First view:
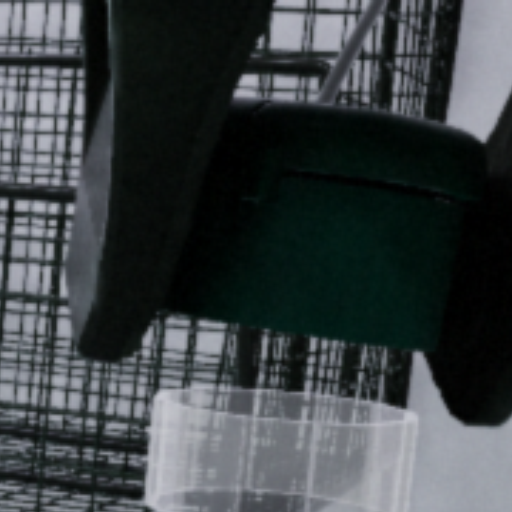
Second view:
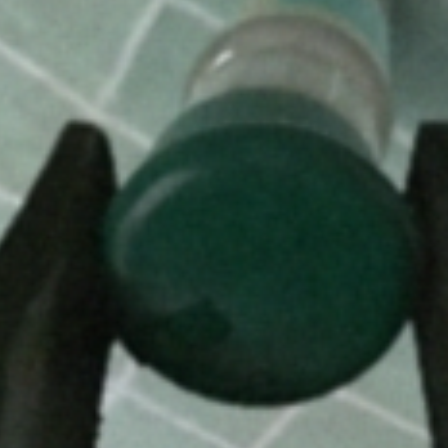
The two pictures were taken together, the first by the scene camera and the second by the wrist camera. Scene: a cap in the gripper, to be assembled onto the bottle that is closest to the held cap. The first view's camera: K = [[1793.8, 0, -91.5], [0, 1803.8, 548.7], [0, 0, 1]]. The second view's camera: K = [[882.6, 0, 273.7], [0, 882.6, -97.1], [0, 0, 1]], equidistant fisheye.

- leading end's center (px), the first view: [291, 329]
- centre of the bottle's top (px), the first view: [283, 404]
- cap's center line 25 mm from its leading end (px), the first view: [332, 112]
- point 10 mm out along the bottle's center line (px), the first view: [292, 319]
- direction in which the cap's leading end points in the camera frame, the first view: [-0.15, 0.97, 0.18]
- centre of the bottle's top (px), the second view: [269, 177]
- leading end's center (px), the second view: [261, 203]
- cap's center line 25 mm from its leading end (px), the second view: [252, 298]
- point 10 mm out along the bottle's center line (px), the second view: [260, 206]
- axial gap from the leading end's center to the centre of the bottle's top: 8.9 mm
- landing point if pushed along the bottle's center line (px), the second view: [269, 177]
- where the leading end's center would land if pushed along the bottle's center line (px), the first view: [283, 404]
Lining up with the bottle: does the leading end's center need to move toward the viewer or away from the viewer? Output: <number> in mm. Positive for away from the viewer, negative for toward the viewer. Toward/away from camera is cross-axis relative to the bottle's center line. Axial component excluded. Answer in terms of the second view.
-0.1
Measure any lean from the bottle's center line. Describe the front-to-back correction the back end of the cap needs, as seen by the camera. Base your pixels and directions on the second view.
Leaning away from the camera
